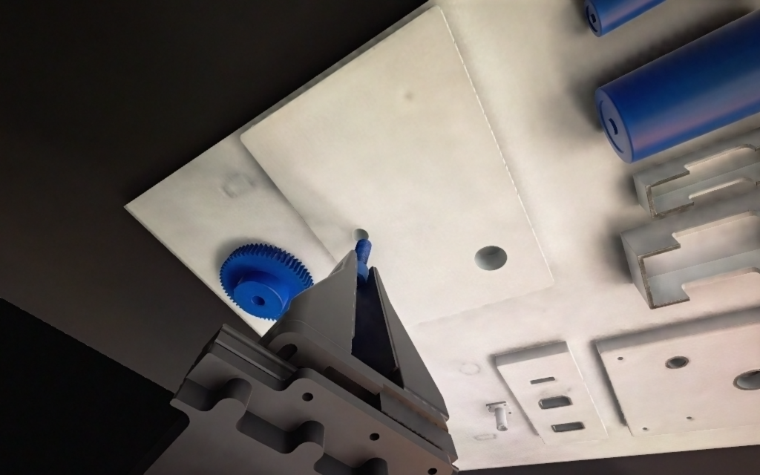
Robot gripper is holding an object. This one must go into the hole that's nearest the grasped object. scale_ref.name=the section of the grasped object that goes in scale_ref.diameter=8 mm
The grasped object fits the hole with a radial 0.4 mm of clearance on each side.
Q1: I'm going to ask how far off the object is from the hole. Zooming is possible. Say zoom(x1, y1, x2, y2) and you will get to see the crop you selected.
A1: zoom(310, 190, 410, 290)
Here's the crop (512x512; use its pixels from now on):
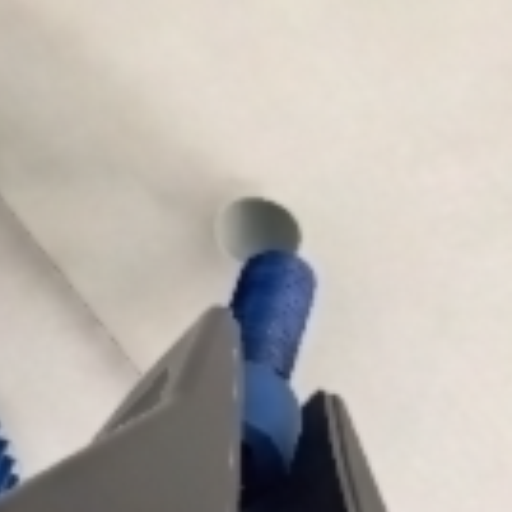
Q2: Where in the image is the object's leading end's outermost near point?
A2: (288, 251)
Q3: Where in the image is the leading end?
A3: (278, 280)
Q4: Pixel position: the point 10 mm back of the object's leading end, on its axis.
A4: (259, 340)
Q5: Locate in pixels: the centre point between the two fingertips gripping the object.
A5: (242, 400)
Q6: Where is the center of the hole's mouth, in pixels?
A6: (257, 233)
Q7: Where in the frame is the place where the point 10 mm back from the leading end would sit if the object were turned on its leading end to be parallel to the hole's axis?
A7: (260, 339)
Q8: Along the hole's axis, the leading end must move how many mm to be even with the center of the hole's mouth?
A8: 7.4 mm
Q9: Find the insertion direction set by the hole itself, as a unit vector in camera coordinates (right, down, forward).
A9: [0.15, -0.57, 0.81]
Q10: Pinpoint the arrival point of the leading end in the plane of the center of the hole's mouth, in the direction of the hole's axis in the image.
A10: (291, 240)
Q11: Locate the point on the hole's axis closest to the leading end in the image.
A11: (244, 273)
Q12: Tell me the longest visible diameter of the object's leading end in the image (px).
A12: 78
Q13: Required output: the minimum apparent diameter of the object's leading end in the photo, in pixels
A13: 59
